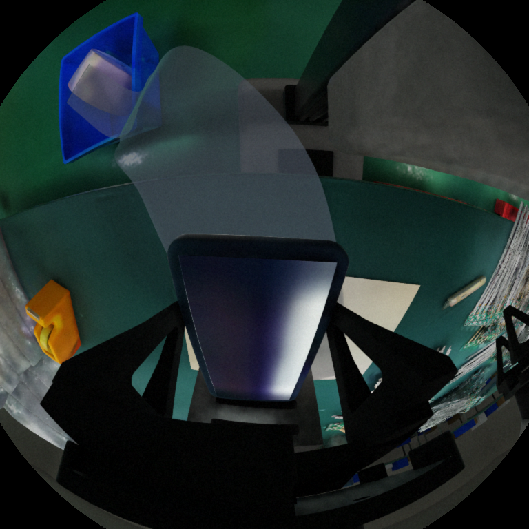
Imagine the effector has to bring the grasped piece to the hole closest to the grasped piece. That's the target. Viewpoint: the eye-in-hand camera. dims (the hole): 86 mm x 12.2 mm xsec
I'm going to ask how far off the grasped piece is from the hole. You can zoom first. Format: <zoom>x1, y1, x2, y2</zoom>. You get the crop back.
<zoom>130, 250, 380, 500</zoom>
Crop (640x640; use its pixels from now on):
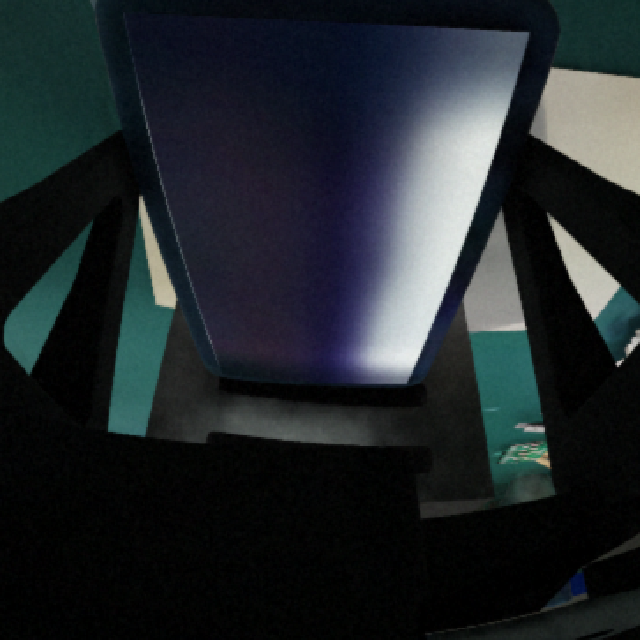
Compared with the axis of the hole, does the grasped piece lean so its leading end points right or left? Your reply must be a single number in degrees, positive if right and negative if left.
+6
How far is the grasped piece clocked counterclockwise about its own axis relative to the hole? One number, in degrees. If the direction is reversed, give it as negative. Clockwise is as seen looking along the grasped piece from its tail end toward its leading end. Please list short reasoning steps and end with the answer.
Across its leading end, its midline runs from x=220, y=369 to x=409, y=379
Matched to the hole, that would run from x=220, y=370 to x=409, y=378
So it's rolled about 0°
Final answer: 0
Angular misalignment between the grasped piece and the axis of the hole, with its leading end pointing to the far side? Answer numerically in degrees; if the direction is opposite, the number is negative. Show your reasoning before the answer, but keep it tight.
Leading end at x=314, y=377
50 mm back along its center line: x=316, y=322
If it were straight, that would be at x=336, y=313
The difference has a component of 14.2 px to the near side
At about 2.6 px/mm, that's 14.2 / 2.6 = 5.5 mm
Its tail end leans asin(5.5 / 50) = 6° that way, so its leading end points to the far side
Final answer: +6
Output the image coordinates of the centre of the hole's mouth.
x=323, y=390
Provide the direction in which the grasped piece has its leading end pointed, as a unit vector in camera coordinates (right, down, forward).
[-0.05, 0.84, 0.55]
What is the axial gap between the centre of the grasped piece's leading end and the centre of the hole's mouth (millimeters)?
12.1 mm
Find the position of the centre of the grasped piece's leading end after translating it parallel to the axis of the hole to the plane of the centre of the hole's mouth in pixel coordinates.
x=310, y=389
